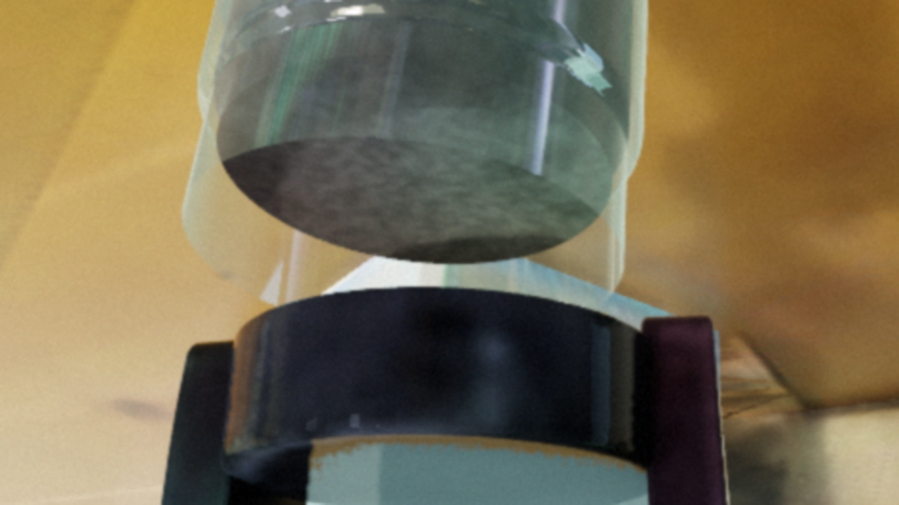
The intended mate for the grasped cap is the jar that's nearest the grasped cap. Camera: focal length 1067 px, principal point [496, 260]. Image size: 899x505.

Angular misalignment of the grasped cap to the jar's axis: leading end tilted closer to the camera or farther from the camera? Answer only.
Closer
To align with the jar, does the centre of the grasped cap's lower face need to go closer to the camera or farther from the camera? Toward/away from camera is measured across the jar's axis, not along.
Closer
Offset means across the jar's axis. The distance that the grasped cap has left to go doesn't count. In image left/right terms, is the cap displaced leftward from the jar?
No
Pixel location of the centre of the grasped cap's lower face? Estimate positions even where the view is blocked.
[448, 360]
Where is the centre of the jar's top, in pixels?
[415, 177]
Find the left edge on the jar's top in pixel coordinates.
[215, 152]
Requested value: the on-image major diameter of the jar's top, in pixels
398
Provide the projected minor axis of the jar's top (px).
201
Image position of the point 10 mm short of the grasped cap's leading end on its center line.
[444, 453]
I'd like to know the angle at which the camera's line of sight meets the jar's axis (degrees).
60
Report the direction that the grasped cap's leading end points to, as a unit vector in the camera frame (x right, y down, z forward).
[0.03, -0.92, 0.38]
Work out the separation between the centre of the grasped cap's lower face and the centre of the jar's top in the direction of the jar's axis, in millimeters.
10.1
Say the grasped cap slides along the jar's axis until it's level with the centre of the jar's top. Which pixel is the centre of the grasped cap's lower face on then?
[458, 274]
